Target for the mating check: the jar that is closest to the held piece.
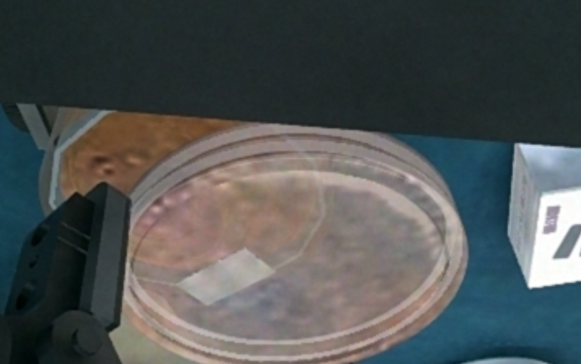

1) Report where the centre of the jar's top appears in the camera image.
(189, 208)
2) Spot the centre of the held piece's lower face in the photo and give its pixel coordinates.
(286, 251)
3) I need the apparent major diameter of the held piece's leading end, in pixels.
341 px
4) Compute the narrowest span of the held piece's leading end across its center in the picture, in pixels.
222 px
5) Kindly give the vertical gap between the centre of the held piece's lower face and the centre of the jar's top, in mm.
20.7 mm
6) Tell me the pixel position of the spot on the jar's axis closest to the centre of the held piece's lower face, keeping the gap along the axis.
(183, 265)
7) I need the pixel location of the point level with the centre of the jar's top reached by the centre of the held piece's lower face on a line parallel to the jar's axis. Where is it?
(284, 194)
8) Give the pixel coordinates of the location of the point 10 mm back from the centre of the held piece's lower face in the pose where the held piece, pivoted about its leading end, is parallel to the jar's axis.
(287, 283)
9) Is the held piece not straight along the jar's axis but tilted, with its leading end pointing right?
No
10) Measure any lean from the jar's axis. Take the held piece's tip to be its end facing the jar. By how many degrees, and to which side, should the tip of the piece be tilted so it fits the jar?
2° to the right
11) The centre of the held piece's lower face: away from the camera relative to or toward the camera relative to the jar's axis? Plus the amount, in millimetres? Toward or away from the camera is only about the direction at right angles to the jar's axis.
Toward, 7.0 mm
